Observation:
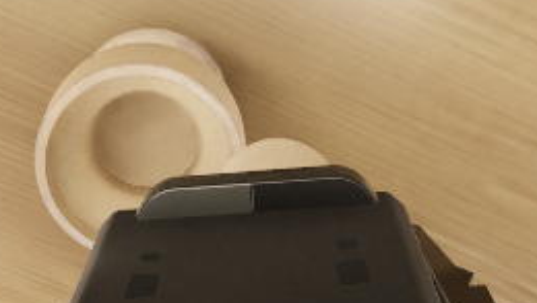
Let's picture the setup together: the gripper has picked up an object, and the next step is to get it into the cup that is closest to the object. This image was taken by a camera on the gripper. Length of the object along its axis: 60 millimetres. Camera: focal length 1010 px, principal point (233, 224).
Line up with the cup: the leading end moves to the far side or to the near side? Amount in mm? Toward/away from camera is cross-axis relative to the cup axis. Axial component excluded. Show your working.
Leading end at (277, 197), cup at (139, 167)
Gap along the axis ≈ 26.0 mm
Pushed straight in, it lands at (269, 158)
Its miss has a component of 9.9 px to the near side
Scale that way ≈ 4.2 px/mm
Offset = 9.9 / 4.2 = 2.4 mm
Final answer: Far side, 2.4 mm
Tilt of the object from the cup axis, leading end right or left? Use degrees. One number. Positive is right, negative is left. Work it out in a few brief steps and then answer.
Leading end at (277, 197)
10 mm back along its center line: (277, 215)
If it were straight, that would be at (280, 214)
The difference has a component of 3.8 px left
At about 5.17 px/mm, that's 3.8 / 5.17 = 0.7 mm
Its back end leans asin(0.7 / 10) = 4° that way, so its leading end points right
Final answer: +4
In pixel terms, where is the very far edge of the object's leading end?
(275, 253)
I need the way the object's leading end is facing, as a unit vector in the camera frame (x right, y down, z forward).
[0.05, -0.37, 0.93]
